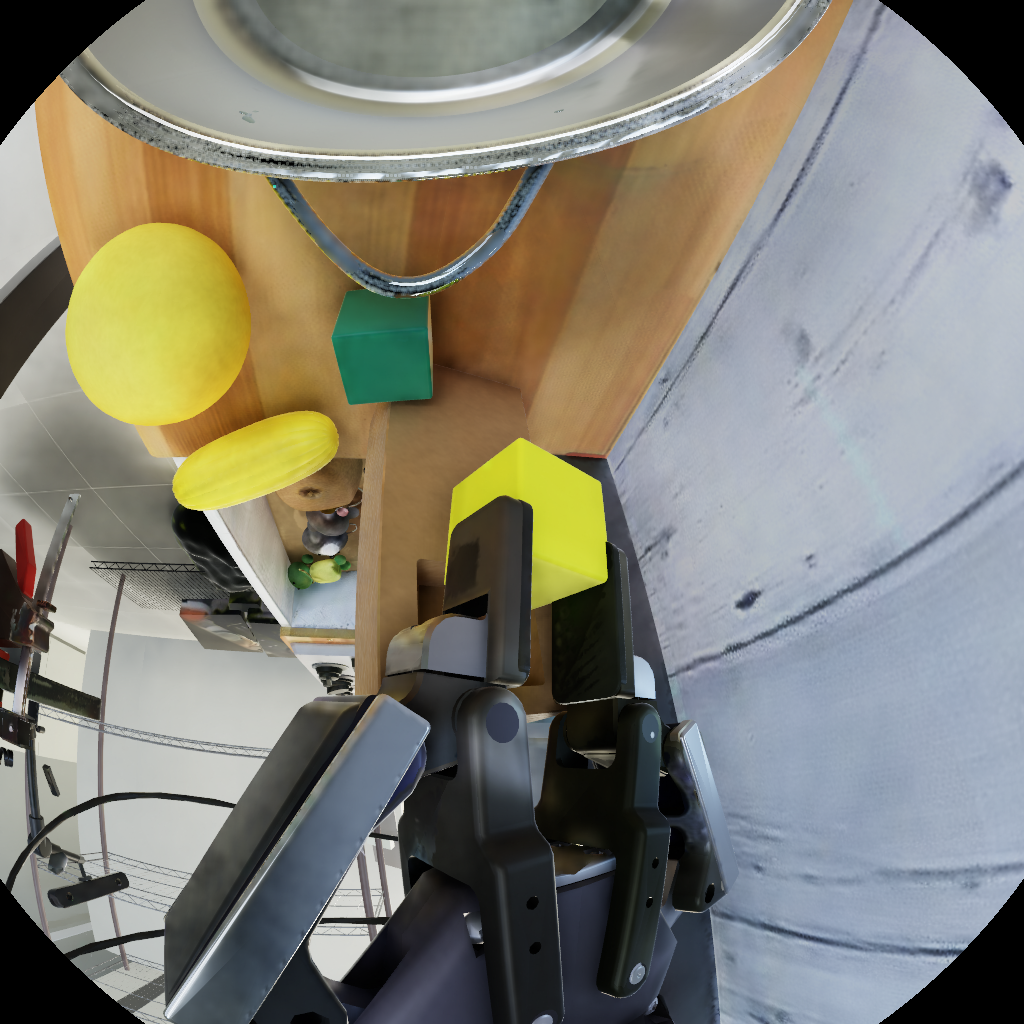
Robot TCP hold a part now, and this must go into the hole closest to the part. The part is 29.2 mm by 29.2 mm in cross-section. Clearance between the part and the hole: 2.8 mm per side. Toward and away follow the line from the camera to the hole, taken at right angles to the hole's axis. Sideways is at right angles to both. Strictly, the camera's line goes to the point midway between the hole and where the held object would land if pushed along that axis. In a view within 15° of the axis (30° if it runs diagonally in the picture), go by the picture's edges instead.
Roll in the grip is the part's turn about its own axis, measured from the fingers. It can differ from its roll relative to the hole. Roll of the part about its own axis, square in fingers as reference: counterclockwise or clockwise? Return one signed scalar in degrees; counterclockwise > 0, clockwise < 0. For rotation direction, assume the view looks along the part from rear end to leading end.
1
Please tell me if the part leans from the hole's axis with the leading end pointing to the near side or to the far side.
near side
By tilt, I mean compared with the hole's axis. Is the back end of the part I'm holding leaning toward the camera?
No.
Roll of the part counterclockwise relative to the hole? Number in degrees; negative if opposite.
-5
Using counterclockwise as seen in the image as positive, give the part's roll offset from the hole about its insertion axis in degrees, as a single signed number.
-5
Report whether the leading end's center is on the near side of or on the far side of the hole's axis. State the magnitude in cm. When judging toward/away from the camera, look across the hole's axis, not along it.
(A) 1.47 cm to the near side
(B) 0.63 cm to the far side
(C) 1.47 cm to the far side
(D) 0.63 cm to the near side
C
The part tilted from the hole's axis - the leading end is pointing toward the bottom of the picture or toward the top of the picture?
up
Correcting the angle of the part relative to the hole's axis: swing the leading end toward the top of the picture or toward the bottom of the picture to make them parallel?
down
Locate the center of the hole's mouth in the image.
(480, 623)
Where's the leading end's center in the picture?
(491, 550)
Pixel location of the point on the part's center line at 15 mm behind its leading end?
(527, 531)
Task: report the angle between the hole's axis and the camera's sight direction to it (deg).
30
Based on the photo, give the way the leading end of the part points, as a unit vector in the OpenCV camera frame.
[-0.64, 0.38, 0.67]
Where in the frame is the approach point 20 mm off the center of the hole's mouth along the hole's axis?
(515, 596)
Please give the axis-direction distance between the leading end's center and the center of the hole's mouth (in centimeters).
0.66
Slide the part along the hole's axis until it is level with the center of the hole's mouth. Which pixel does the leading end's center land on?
(482, 560)
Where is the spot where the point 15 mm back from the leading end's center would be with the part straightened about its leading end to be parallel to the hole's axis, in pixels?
(516, 523)
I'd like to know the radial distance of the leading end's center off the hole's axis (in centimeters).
1.94
